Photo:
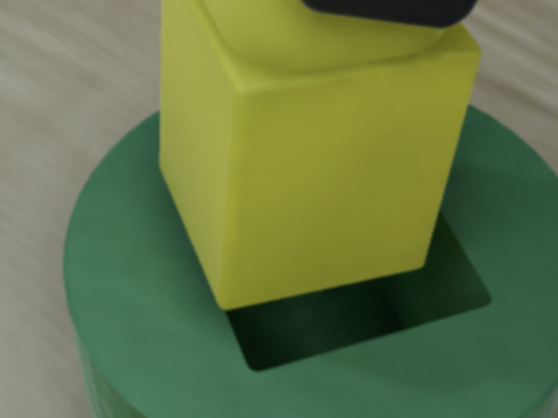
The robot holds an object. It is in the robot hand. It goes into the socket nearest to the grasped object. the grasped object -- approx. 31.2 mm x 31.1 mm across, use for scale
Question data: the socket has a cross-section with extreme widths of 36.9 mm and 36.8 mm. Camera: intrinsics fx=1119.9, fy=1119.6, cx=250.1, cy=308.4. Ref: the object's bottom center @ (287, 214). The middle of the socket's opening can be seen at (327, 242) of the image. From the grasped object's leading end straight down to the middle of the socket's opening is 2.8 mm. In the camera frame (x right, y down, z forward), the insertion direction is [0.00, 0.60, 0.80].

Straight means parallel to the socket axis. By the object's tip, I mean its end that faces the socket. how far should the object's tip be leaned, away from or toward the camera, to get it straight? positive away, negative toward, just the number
+4°
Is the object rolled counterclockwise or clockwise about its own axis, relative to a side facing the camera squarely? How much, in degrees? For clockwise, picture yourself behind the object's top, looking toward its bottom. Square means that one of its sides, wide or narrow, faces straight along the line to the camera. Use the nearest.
26° counterclockwise
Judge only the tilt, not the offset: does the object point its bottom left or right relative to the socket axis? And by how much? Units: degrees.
4° left
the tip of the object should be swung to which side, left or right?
right
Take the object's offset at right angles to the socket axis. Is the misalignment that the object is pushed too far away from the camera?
Yes
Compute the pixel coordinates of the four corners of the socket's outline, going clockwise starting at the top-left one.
(173, 185), (392, 131), (495, 303), (251, 374)
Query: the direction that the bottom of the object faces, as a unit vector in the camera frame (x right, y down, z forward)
[-0.07, 0.65, 0.76]
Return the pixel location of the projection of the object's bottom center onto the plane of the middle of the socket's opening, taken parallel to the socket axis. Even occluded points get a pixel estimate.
(287, 226)
